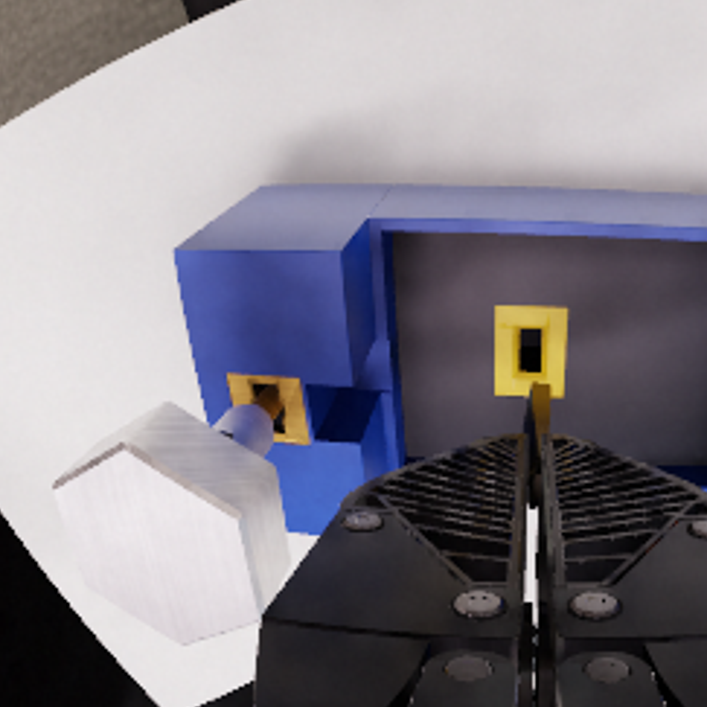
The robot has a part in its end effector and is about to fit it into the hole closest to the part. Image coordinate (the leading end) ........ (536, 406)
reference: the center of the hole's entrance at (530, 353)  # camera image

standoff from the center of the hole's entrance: 24.5 mm
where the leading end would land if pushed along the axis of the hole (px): (537, 353)
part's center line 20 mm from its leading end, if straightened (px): (535, 460)

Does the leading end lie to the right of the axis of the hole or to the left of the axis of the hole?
right

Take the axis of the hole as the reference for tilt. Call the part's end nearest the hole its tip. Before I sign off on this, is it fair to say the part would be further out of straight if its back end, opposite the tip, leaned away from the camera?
No

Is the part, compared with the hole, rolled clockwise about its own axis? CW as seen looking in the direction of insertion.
yes
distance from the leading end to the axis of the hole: 2.0 mm
